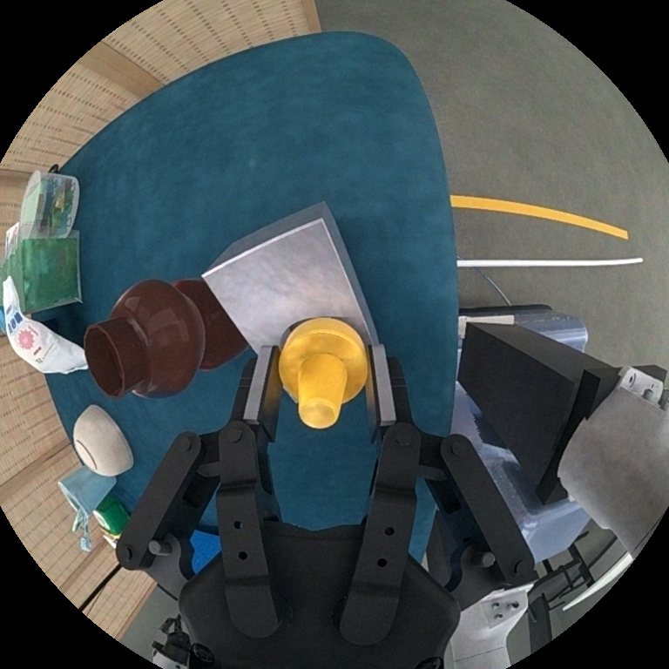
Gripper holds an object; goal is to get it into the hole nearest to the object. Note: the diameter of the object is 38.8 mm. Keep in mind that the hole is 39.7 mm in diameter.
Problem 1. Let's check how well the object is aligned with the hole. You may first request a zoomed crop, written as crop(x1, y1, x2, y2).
crop(180, 260, 430, 510)
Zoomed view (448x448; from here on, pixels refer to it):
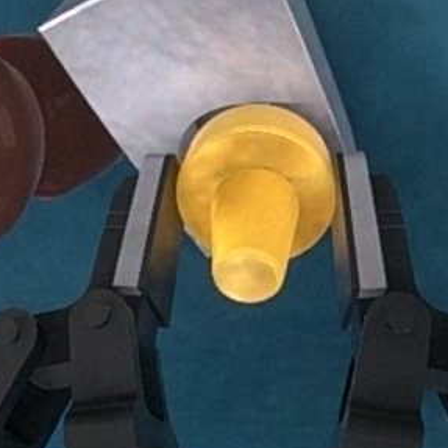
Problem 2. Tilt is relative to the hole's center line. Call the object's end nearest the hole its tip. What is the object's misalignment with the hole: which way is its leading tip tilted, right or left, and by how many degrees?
Right, 2.5 degrees
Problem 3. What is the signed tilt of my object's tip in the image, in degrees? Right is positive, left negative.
2.5°
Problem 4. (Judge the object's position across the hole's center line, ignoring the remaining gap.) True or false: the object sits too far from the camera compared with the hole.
False
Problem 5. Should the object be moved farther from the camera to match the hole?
Yes
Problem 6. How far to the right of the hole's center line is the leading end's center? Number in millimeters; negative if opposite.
+4
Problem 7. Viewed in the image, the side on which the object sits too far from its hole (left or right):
Right
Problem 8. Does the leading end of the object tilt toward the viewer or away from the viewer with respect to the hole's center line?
Away
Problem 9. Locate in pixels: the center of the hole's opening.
(245, 161)
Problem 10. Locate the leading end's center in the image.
(258, 170)
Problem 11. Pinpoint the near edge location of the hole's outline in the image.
(247, 104)
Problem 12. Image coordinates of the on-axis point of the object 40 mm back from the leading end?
(249, 263)
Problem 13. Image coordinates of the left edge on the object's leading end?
(188, 166)
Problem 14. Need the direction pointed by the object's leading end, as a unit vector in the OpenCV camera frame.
[0.01, -0.39, 0.92]
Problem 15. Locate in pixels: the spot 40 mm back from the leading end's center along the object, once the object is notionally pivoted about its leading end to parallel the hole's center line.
(256, 297)
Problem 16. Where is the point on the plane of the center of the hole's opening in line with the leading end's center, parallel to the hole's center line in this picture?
(259, 151)
